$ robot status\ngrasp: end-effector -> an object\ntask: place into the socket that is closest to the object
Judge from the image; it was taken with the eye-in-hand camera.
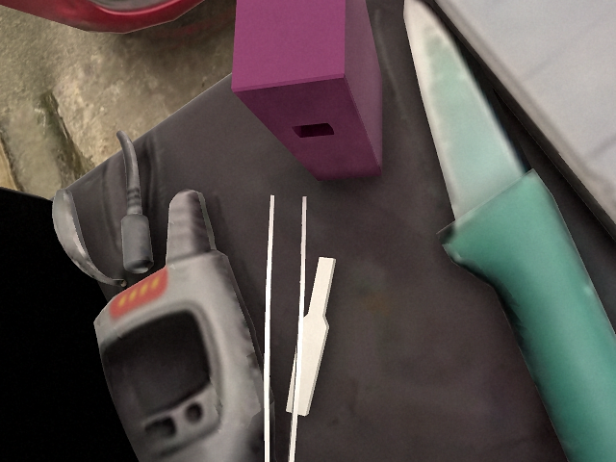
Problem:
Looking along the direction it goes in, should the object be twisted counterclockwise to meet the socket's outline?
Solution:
Yes.

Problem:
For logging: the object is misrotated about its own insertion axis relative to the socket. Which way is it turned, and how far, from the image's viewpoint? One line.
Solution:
clockwise 20 degrees

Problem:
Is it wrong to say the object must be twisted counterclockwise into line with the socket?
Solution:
No

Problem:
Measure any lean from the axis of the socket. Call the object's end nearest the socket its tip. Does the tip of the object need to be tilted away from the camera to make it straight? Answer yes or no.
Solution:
no

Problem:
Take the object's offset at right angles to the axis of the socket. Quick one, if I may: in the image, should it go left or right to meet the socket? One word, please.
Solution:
right

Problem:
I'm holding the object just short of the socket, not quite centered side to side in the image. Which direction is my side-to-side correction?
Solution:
Rightward.

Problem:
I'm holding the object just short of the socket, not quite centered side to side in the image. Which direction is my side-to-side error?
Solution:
Leftward.
